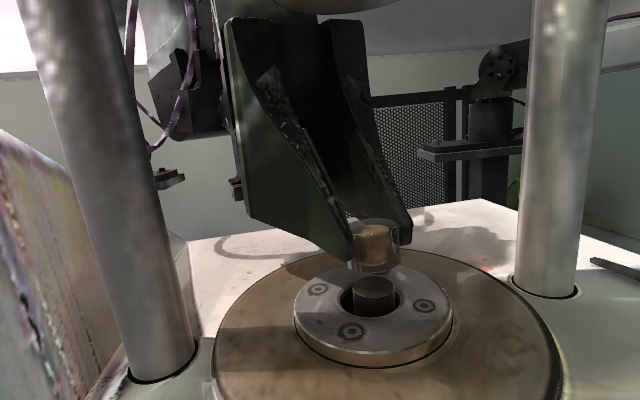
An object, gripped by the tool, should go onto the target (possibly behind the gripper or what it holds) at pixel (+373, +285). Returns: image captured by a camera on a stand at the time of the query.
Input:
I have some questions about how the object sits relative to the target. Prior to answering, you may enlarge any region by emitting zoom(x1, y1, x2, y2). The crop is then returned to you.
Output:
zoom(310, 190, 420, 300)
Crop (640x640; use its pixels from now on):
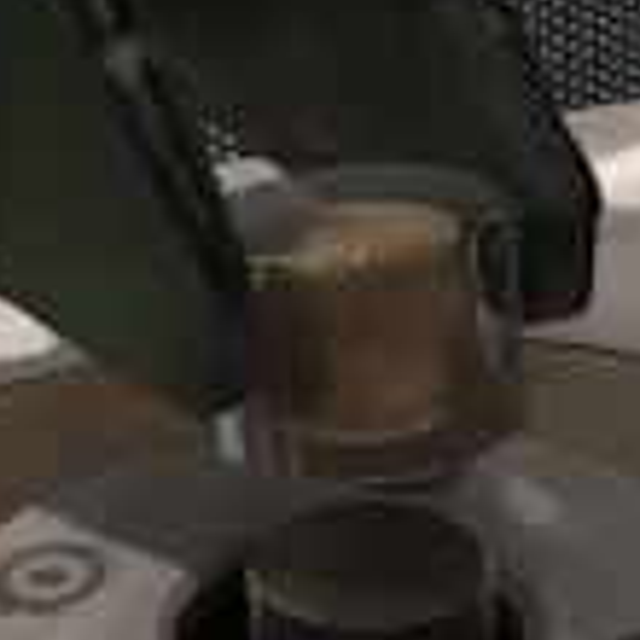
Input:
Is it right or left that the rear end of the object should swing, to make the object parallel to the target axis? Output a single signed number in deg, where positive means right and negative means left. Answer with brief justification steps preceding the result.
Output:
Leading end at (365, 417)
10 mm back along its center line: (350, 293)
If it were straight, that would be at (358, 296)
The difference has a component of 7.6 px left
At about 13.43 px/mm, that's 7.6 / 13.43 = 0.6 mm
Its rear end leans asin(0.6 / 10) = 3° that way, so its leading end points right
Answer: 3
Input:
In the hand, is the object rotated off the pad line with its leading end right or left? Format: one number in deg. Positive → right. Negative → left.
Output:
0
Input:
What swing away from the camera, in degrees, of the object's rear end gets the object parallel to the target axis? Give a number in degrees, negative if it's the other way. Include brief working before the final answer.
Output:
If it were straight, the object would be seen about 63° from end-on
It's seen about 67° from end-on
Its rear end leans 67 - 63 = 4° farther from the camera, so its leading end points closer to the camera
Answer: -4
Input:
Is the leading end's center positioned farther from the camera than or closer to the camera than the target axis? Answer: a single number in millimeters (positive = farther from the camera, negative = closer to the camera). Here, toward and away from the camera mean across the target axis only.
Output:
2.6
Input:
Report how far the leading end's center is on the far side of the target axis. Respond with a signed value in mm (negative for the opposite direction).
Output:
2.6
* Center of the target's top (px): (366, 557)
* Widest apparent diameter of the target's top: 242 px
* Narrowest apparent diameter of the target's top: 126 px
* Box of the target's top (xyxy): [247, 497, 489, 623]
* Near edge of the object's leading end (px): (369, 486)
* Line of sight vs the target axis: 59°
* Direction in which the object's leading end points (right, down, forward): [0.14, 0.97, 0.18]
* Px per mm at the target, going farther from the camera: 6.9
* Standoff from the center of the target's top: 10.4 mm
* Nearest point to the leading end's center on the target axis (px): (359, 433)
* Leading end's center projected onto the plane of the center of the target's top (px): (373, 539)
